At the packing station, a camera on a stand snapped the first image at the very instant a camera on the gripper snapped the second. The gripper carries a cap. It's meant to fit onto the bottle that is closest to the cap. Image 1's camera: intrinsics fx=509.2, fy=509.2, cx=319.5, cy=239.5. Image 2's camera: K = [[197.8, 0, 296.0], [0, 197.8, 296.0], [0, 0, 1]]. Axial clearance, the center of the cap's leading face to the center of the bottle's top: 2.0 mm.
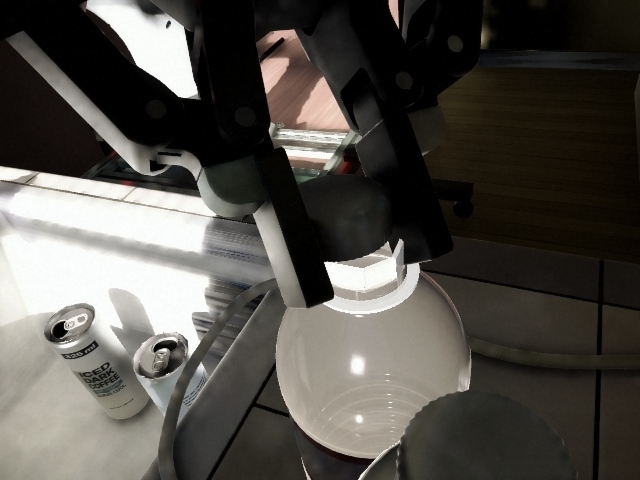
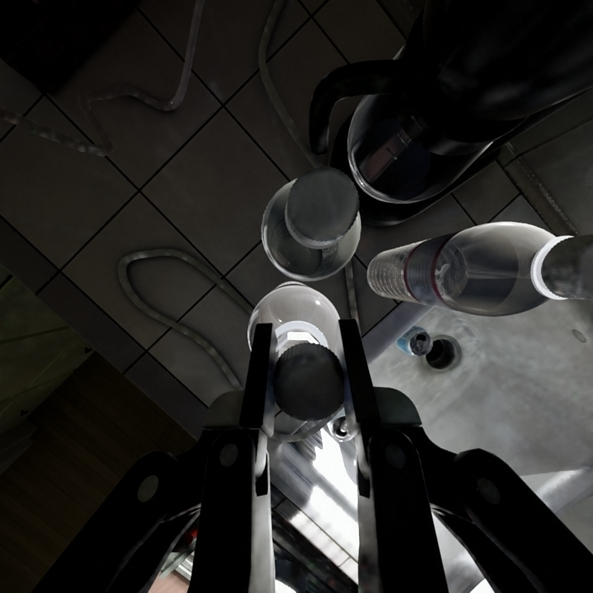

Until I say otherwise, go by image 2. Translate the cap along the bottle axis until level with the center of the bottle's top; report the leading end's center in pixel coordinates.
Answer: (307, 371)
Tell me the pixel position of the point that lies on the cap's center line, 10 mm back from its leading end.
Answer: (309, 388)
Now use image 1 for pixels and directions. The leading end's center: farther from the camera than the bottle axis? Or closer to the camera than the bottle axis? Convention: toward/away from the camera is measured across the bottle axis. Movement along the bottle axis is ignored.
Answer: Farther
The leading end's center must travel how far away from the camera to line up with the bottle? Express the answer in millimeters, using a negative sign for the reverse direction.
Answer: -2
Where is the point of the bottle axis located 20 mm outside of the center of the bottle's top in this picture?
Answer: (353, 179)
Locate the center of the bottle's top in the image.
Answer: (360, 241)
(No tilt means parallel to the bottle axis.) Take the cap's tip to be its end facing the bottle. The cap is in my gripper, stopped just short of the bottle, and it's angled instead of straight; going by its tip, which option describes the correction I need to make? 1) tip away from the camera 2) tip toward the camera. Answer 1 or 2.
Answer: 1
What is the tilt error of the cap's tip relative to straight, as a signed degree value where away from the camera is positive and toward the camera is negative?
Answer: -7°
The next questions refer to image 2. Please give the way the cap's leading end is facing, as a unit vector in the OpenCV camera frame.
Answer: [0.03, -0.20, 0.98]
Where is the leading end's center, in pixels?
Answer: (308, 373)
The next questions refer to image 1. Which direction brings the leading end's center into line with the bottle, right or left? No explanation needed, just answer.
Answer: Right
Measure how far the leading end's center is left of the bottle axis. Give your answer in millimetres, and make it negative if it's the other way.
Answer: 6
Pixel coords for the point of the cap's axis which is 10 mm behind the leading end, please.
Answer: (334, 200)
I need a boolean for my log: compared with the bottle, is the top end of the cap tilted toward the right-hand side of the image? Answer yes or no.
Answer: yes
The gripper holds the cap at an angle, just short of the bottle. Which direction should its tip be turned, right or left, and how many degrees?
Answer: Right, 2 degrees
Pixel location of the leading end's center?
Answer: (337, 232)
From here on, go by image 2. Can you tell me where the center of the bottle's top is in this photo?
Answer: (297, 362)
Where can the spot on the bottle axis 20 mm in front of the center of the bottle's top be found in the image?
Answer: (300, 386)
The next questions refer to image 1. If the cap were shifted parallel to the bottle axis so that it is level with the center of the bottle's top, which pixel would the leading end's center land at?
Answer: (338, 238)
